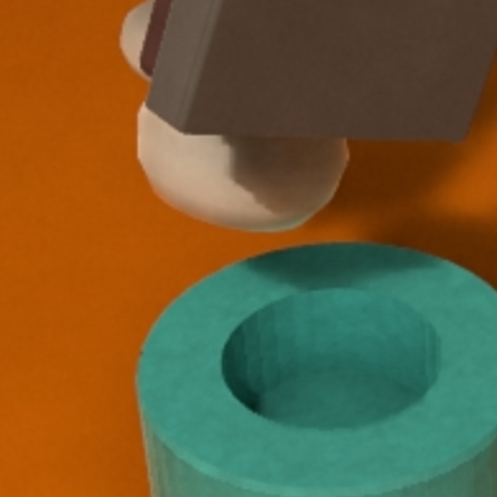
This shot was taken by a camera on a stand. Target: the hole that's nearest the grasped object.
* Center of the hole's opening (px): (331, 356)
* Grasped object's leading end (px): (229, 196)
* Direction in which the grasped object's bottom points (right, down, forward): [-0.19, 0.91, 0.36]
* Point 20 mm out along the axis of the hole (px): (310, 88)
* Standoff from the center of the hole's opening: 10.6 mm
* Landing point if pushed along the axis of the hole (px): (243, 330)
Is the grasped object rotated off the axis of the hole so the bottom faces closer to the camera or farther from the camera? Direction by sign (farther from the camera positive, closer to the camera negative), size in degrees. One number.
-12
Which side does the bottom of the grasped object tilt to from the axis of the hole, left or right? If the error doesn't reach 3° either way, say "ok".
Left
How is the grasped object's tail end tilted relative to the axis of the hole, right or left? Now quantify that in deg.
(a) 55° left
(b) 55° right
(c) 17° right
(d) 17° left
c
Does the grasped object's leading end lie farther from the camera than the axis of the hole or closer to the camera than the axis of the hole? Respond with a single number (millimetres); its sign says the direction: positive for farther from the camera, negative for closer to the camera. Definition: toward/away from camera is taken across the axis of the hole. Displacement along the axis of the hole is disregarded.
3.4
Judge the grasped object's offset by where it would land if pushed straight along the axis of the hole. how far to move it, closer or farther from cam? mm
closer, 3.4 mm
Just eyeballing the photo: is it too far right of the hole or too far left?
It's too far left.
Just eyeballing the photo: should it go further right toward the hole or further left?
It should go further right.
